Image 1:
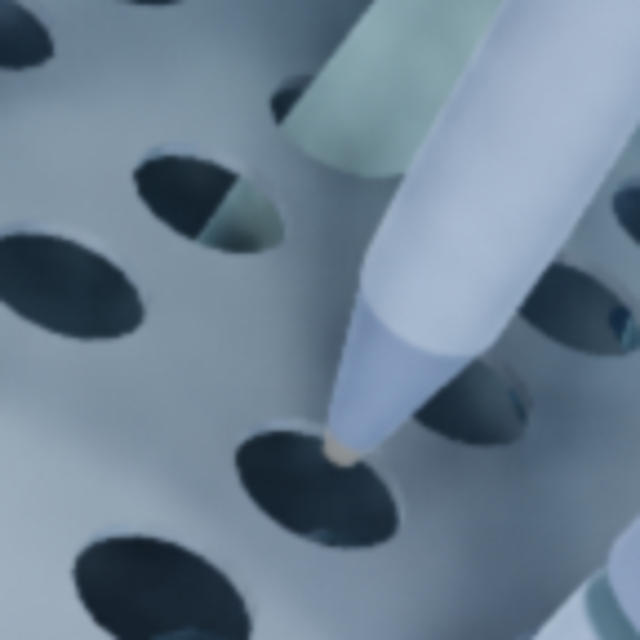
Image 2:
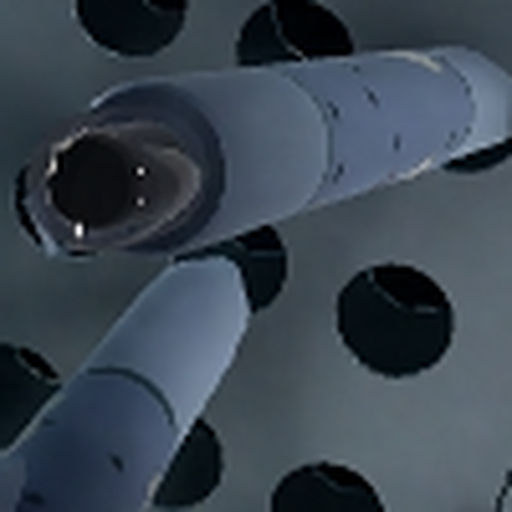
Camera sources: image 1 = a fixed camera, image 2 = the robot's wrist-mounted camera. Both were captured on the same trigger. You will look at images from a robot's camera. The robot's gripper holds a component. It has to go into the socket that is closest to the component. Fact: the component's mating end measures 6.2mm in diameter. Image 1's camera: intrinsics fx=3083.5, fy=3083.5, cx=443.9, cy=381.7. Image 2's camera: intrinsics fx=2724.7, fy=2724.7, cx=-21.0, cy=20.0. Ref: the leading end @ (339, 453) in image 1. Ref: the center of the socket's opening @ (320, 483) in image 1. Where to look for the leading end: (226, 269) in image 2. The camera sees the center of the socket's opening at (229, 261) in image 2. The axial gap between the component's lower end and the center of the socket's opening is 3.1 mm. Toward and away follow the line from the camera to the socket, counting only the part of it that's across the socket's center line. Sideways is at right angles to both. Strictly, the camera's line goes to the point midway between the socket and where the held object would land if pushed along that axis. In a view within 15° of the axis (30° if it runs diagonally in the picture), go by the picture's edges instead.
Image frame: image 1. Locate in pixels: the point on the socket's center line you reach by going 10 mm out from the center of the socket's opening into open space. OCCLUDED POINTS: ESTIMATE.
(376, 369)
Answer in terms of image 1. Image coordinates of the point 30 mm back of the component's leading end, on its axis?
(548, 102)
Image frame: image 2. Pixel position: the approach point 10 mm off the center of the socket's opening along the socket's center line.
(209, 294)
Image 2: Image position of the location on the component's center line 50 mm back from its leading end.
(114, 427)
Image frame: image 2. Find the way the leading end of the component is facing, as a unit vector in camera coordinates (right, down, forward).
[0.27, -0.17, 0.95]
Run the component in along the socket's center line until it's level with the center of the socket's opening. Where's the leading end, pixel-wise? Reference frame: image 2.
(232, 259)
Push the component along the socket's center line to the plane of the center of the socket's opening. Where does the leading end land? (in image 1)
(322, 488)
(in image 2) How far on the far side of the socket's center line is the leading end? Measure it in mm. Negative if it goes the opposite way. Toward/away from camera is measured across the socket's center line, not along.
0
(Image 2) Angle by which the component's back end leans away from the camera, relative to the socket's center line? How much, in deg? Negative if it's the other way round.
-3
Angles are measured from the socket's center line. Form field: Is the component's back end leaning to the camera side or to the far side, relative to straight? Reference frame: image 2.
The back end leans 3° to the camera side.
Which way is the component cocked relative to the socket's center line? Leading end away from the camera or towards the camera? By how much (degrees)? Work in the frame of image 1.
Away, 1 deg
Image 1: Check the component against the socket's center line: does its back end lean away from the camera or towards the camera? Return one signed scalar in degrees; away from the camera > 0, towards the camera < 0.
-1
